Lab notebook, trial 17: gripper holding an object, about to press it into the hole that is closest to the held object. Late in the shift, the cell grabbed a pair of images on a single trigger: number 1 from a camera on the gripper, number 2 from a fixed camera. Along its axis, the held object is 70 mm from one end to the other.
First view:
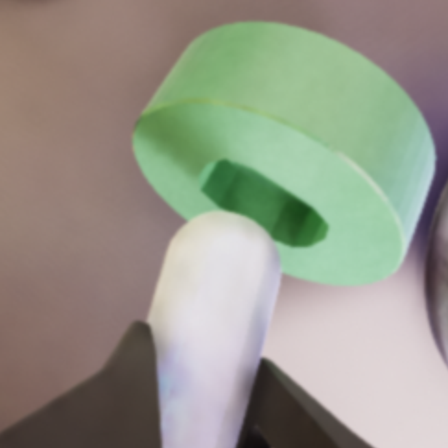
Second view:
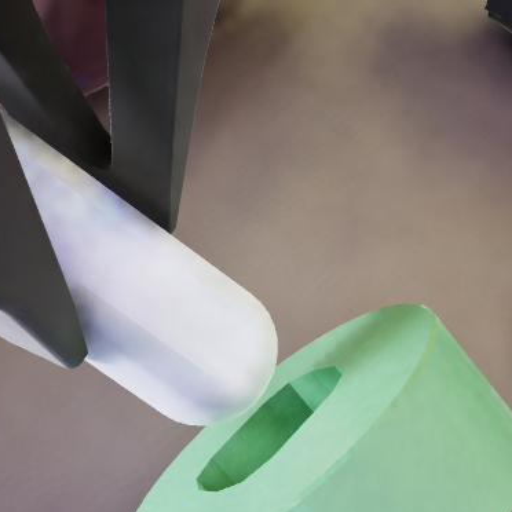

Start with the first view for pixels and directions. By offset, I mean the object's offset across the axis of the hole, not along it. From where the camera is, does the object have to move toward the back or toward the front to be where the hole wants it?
front
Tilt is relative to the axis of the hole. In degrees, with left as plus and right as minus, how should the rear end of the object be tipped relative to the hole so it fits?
+13°
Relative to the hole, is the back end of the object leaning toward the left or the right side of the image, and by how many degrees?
Toward the right side, 13 degrees
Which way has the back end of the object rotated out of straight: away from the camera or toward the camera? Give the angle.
Away from the camera, 6°
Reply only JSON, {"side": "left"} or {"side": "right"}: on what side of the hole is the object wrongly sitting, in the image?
{"side": "left"}
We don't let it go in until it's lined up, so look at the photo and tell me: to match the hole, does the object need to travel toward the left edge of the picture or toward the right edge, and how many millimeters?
Toward the right edge, 4 mm
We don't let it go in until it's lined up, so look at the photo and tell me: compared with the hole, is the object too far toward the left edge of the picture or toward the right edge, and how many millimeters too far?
Toward the left edge, 4 mm
